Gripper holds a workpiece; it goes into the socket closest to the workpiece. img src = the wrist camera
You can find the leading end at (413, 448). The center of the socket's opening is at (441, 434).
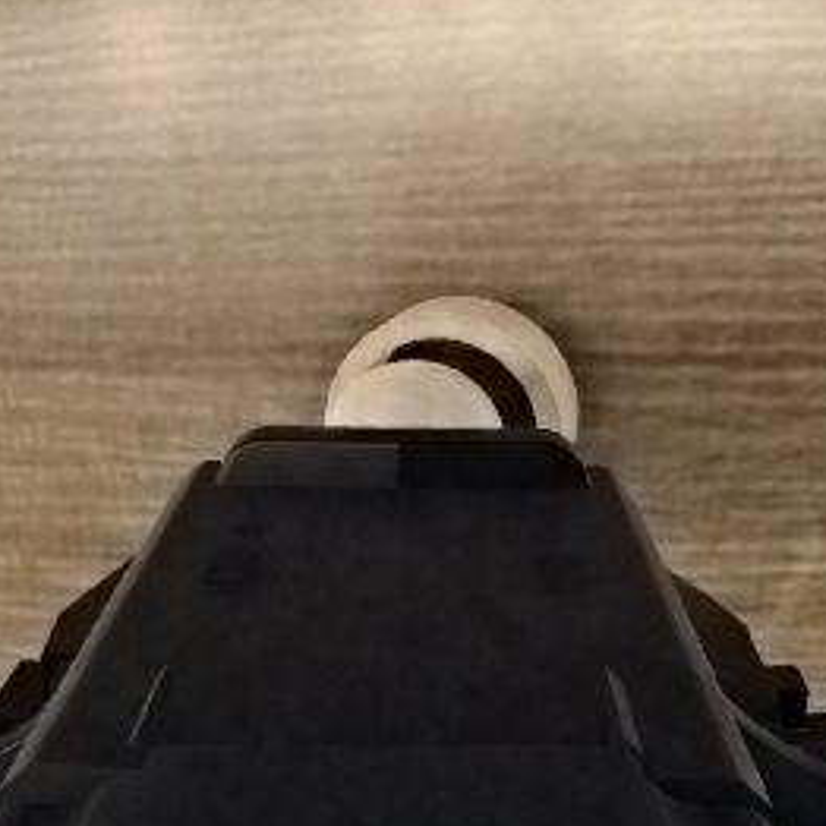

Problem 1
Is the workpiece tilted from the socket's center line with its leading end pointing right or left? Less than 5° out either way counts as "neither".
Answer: Left
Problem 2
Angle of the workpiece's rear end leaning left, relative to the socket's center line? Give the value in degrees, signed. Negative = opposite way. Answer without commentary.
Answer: -15.6
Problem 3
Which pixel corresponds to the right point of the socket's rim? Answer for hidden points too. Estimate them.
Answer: (538, 441)
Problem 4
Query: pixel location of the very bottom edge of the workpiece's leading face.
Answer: (412, 534)
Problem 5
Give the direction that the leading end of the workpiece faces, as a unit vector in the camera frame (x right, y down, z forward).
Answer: [0.04, -0.10, 0.99]
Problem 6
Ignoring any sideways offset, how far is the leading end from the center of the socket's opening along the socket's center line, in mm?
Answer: 7.2 mm
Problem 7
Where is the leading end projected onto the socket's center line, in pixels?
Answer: (429, 446)
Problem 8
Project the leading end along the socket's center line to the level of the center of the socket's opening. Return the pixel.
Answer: (425, 436)
